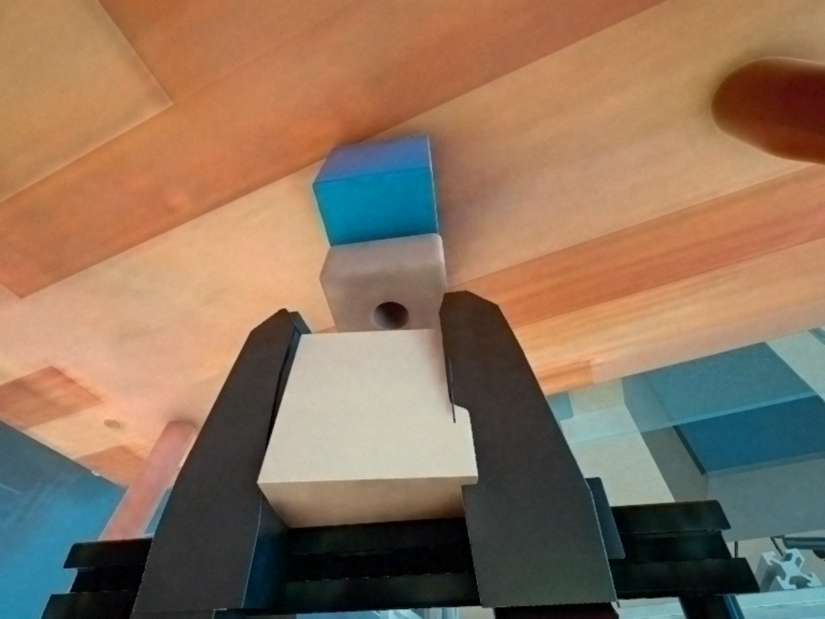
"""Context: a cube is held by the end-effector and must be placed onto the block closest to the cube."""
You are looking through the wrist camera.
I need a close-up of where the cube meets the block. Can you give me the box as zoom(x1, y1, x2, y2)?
zoom(210, 160, 640, 590)
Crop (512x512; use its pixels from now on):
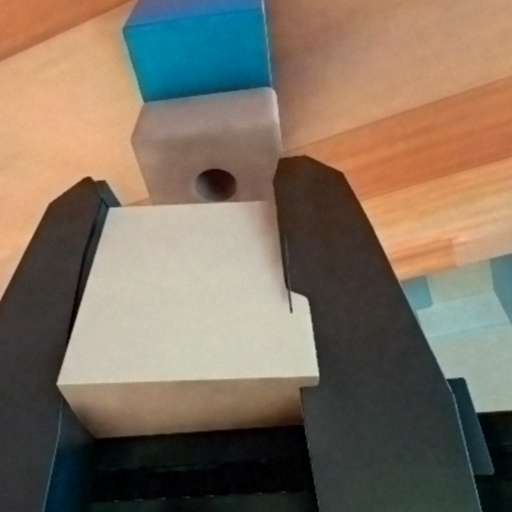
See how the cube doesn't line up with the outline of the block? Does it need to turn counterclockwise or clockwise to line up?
counterclockwise
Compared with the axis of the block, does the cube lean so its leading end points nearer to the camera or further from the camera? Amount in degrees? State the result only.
1° nearer
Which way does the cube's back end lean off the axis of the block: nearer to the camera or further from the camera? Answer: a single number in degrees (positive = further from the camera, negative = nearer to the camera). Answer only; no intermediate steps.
+1
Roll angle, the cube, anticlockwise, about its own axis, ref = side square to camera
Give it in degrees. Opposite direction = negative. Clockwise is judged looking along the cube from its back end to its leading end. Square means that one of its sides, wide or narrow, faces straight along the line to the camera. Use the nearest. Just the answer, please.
+7
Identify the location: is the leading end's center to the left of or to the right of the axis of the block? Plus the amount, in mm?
0.1 mm right
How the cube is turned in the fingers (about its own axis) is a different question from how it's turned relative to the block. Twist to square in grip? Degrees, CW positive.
-6°
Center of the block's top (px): [214, 185]
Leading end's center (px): [209, 261]
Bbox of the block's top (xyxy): [125, 118, 291, 239]
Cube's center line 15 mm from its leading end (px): [205, 338]
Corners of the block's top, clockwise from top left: [125, 137], [279, 118], [291, 227], [163, 239]
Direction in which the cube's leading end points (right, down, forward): [-0.01, -0.65, 0.76]
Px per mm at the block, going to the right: 4.7
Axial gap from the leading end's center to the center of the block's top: 20.9 mm
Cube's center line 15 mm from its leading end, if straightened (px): [203, 337]
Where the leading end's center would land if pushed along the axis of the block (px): [215, 186]
